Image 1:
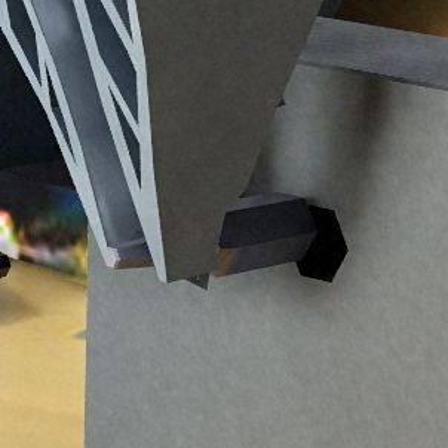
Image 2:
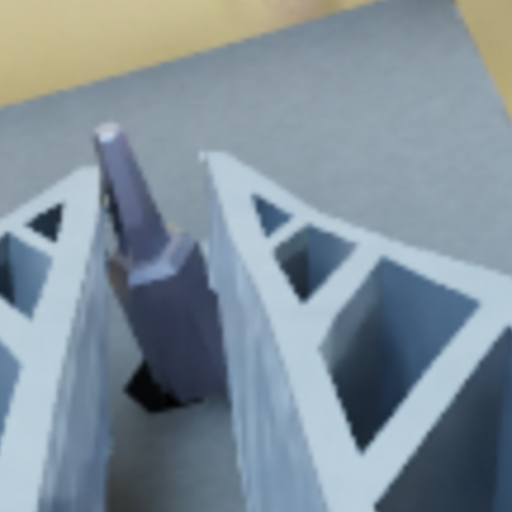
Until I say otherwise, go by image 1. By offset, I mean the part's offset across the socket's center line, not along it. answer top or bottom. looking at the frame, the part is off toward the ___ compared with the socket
top
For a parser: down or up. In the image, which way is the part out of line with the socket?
up
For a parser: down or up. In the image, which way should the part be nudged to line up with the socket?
down
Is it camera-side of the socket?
No.
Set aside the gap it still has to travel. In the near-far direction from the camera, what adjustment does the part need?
Move it nearer the camera.
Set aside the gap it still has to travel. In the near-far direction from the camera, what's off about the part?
It's too far from the camera.
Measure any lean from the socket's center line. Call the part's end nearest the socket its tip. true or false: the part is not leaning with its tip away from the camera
false
